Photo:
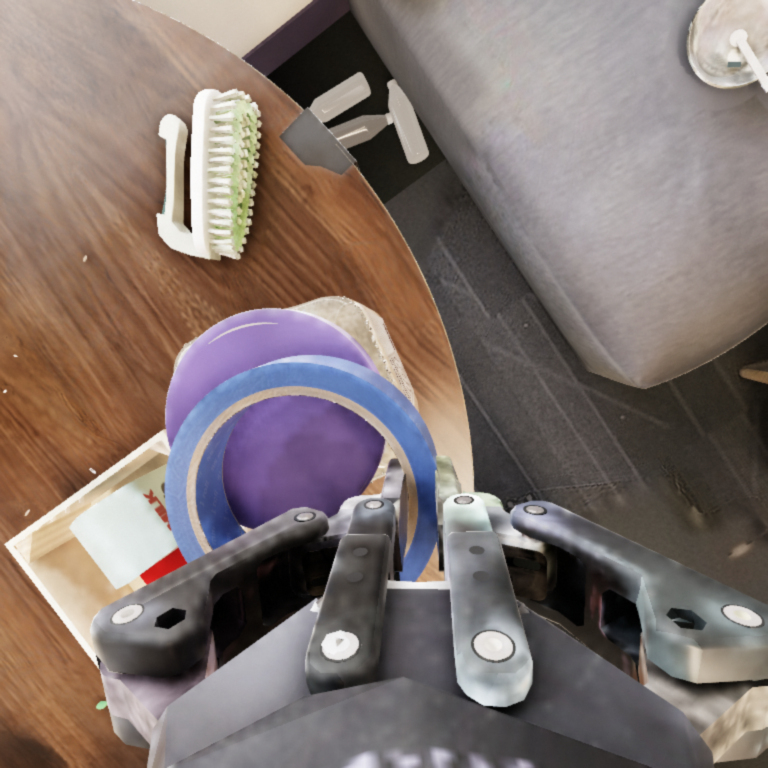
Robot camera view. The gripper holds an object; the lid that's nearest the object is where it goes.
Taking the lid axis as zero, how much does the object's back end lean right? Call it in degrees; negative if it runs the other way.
-1

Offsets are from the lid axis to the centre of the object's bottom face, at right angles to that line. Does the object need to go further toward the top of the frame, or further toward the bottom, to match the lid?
Further toward the top

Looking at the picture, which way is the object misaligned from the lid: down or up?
Down

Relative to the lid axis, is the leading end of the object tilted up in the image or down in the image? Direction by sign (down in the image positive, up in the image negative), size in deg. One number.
-4

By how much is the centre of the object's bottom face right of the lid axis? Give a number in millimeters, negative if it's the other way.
18.6

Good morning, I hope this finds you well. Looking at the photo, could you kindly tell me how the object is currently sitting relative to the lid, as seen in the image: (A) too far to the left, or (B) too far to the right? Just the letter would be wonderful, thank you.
B

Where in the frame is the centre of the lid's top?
(273, 423)

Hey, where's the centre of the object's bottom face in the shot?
(315, 478)

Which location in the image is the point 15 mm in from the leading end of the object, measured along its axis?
(305, 493)

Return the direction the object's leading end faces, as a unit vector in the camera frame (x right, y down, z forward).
[0.09, -0.16, 0.98]

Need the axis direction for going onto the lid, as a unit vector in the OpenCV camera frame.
[0.07, -0.10, 0.99]

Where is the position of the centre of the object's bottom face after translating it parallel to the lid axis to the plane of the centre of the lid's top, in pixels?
(318, 473)
